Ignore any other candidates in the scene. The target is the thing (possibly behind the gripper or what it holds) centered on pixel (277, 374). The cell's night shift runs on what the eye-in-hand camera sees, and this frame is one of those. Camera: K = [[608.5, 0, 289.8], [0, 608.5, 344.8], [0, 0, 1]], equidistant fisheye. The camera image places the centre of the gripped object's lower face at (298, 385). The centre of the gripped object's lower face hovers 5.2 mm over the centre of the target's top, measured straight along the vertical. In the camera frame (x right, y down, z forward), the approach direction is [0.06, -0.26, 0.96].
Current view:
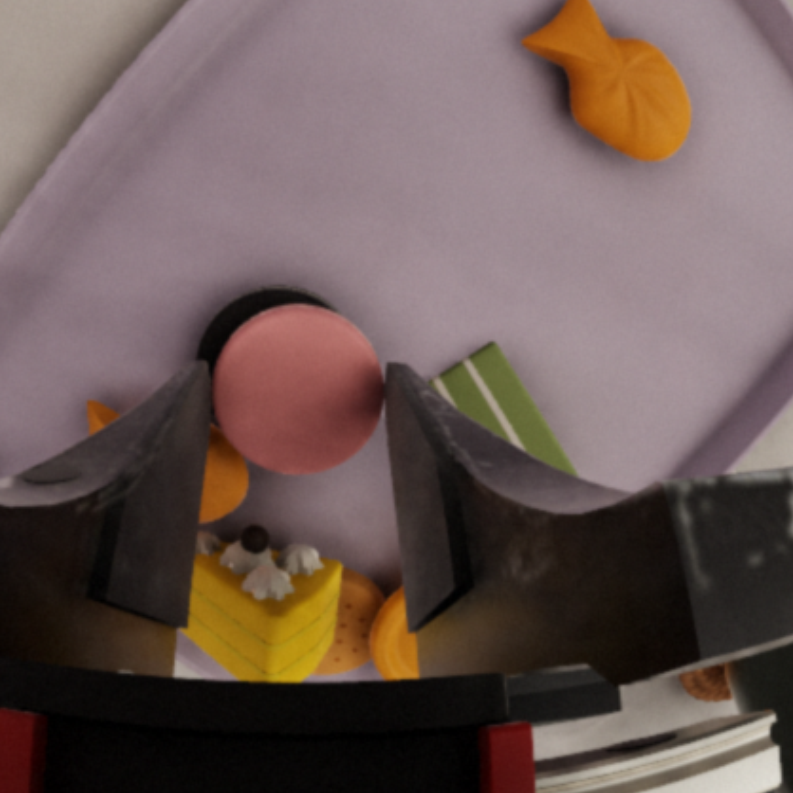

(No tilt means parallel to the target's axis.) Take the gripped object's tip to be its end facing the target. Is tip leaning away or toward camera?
away
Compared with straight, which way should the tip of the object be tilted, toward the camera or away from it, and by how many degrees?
Toward the camera, 4°
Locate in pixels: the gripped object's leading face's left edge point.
(218, 369)
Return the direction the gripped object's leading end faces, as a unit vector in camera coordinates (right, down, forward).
[0.03, -0.20, 0.98]
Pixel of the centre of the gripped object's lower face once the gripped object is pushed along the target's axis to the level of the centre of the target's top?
(299, 378)
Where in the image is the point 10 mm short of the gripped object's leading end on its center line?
(297, 395)
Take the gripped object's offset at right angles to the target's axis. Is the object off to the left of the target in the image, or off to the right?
It's off to the right.
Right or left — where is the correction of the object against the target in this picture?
Left
